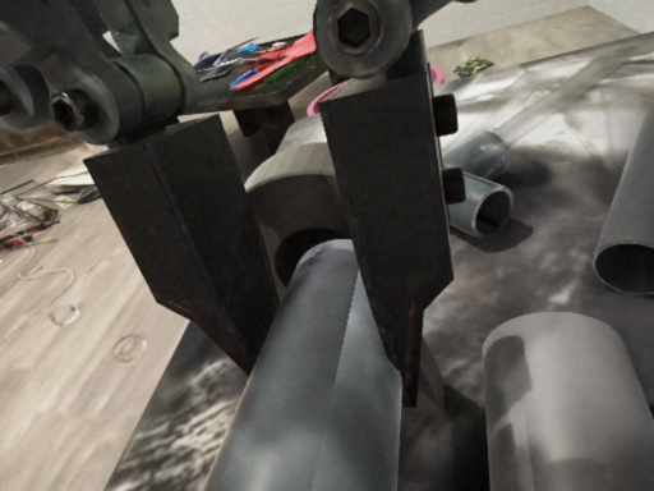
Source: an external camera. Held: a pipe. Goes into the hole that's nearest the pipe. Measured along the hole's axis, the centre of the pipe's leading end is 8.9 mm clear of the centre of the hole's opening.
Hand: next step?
Swing the pipe's rear end 5° to the far side, pivoting on its leading end. Move the pipe 6.7 mm left and 5.5 mm to the far side. Then slide it straight in.
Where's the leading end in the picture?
(349, 285)
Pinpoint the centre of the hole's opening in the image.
(325, 270)
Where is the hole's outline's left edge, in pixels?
(274, 258)
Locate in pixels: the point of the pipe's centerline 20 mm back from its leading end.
(334, 350)
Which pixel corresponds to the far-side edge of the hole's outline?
(318, 305)
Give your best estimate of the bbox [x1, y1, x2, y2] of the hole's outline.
[274, 227, 378, 307]
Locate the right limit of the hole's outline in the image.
(377, 282)
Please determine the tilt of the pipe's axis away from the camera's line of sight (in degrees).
41
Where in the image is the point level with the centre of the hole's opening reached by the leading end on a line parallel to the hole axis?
(354, 261)
